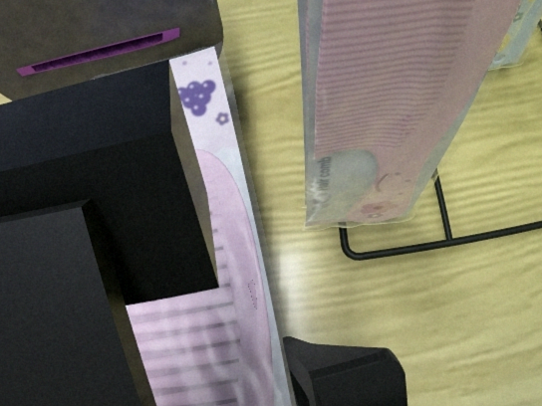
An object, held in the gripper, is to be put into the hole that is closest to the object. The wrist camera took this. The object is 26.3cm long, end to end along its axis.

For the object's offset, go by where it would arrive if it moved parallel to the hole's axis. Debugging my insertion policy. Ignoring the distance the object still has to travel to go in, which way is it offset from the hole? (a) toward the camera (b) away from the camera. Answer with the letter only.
a
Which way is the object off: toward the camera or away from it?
Toward the camera, 5.4 mm.
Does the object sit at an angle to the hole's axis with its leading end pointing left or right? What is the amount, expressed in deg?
Left, 3°
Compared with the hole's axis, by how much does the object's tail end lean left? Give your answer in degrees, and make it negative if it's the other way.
-3
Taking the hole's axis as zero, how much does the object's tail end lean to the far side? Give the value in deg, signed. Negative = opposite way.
3
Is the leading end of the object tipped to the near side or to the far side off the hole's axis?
Near side
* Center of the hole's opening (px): (96, 53)
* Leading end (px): (153, 60)
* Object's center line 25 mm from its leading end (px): (162, 107)
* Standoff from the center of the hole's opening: 10.1 mm
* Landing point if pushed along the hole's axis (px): (151, 43)
